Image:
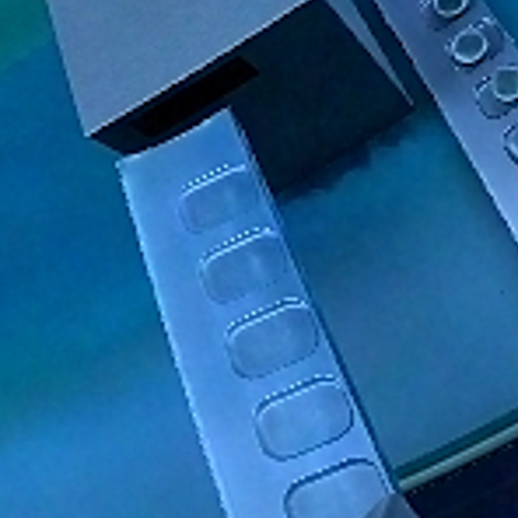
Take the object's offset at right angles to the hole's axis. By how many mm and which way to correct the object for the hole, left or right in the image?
8.0 mm right
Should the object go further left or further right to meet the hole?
right
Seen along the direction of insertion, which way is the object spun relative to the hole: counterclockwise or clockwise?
It's spun clockwise.
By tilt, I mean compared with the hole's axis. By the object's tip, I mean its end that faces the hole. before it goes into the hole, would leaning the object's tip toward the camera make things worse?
no
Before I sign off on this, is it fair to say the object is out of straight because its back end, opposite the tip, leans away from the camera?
No
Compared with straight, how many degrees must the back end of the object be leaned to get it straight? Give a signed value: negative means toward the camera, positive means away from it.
+7.9°
